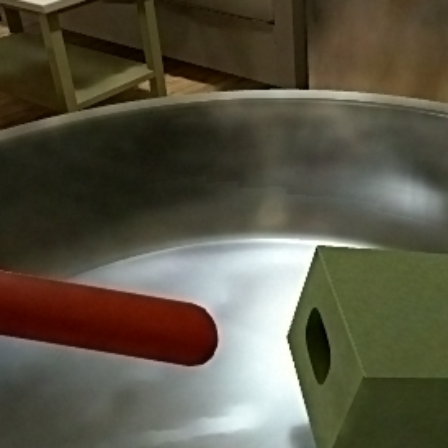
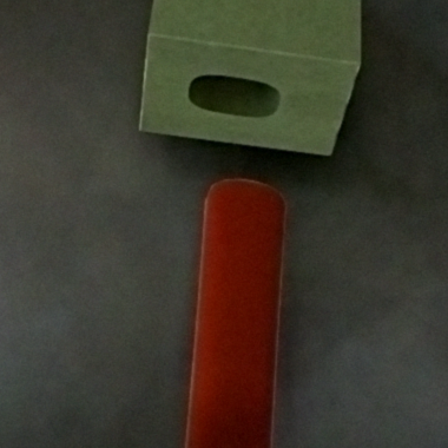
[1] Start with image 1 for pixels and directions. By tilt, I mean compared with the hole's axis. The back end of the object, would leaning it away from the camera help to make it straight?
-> Yes

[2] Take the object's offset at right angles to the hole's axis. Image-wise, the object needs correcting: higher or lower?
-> Lower

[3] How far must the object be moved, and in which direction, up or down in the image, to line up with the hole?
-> 1.1 mm down

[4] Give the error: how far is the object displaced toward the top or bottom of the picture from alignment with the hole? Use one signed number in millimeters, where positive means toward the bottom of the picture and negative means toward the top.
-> -1.1 mm

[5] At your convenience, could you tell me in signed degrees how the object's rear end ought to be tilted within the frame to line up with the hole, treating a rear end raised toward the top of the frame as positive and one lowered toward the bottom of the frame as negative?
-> -7°

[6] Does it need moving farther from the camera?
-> Yes.

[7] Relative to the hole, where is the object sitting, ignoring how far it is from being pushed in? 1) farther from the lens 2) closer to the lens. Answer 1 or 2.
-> 2

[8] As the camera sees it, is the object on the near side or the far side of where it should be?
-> the near side
